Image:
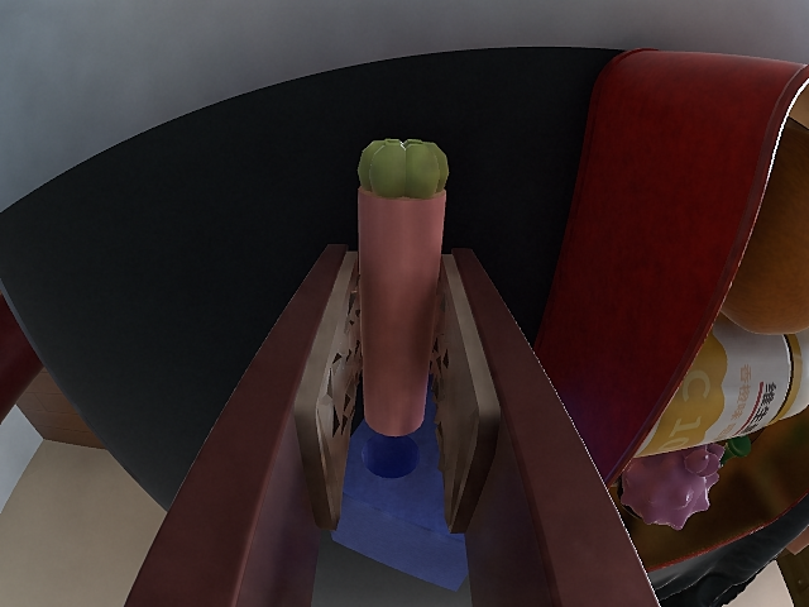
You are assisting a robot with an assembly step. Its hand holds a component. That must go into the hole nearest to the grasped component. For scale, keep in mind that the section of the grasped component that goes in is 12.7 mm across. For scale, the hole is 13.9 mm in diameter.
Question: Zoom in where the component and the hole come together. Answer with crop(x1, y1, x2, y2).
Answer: crop(150, 150, 550, 550)
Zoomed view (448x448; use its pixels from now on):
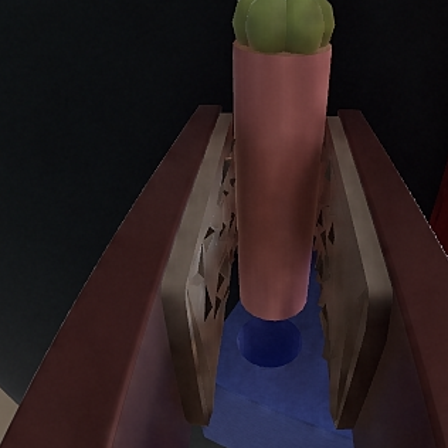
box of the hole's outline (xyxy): [236, 315, 302, 367]
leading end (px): [273, 300]
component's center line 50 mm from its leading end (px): [283, 29]
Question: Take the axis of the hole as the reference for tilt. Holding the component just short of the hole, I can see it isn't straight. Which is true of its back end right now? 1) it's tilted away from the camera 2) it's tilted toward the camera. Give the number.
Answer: 1
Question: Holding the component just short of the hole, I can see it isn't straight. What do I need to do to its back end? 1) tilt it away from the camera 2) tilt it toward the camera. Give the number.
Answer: 2
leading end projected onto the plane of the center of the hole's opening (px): [271, 342]
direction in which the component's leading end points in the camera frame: [-0.04, 0.86, 0.50]
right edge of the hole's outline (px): [302, 341]
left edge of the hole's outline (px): [236, 338]
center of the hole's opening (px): [269, 340]
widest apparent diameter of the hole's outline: 66 px
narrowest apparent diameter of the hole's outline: 52 px
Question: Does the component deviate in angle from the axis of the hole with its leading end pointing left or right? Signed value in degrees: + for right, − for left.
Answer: 0.5
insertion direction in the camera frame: [-0.05, 0.84, 0.54]
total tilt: 2.7°
